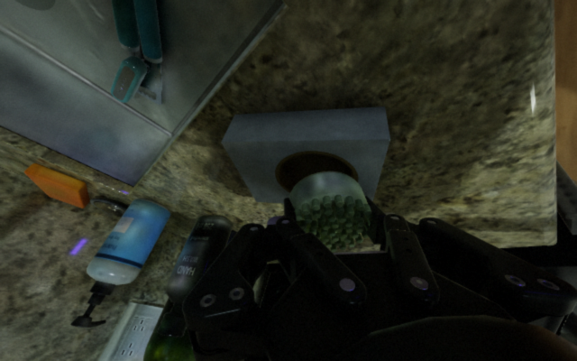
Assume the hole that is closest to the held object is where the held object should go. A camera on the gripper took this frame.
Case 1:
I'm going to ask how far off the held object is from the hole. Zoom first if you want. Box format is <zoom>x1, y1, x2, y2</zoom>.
<zoom>250, 130, 400, 280</zoom>
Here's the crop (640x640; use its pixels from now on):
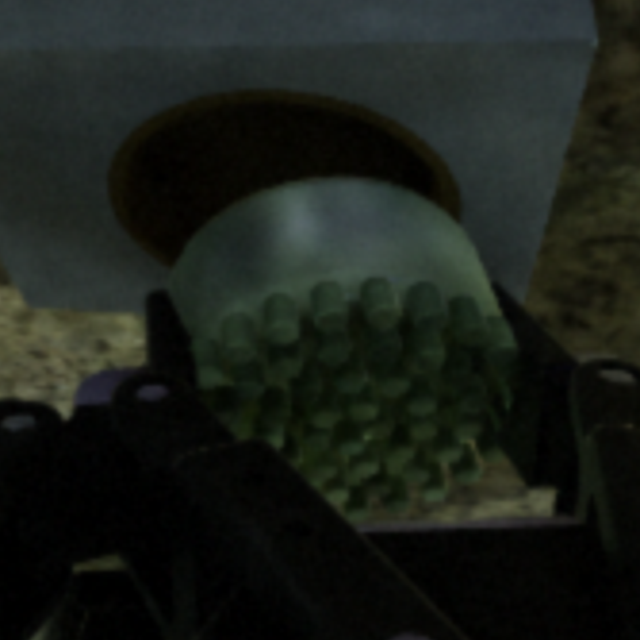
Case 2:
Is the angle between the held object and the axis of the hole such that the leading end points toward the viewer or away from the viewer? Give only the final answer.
away
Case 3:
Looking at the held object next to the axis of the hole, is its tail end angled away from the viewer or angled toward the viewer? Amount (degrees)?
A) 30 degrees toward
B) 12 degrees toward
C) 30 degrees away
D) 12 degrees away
B
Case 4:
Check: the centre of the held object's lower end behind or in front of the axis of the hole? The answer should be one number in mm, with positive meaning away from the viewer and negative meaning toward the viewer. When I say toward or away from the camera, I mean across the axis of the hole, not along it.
12.5
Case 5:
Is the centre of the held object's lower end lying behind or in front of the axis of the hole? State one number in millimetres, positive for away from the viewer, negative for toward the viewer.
12.5
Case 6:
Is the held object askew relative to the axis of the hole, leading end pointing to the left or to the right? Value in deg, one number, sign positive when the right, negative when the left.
-12
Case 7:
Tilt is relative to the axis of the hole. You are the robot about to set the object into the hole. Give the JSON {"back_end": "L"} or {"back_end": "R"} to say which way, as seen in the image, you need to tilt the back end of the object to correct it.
{"back_end": "L"}
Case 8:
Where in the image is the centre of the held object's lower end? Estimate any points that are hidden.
(315, 284)
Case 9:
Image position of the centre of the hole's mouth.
(278, 212)
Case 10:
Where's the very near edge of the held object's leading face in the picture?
(321, 171)
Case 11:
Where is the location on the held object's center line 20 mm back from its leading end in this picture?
(332, 364)
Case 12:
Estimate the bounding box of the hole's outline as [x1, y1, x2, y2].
[122, 101, 446, 296]
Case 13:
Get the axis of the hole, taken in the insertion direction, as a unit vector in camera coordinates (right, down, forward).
[0.17, -0.81, 0.57]
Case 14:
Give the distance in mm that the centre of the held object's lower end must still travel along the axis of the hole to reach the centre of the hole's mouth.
7.6 mm
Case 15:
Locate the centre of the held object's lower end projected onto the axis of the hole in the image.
(274, 245)
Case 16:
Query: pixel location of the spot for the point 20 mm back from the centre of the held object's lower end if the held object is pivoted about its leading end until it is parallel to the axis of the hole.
(307, 375)
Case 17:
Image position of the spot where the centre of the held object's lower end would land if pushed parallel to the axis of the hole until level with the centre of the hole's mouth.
(317, 252)
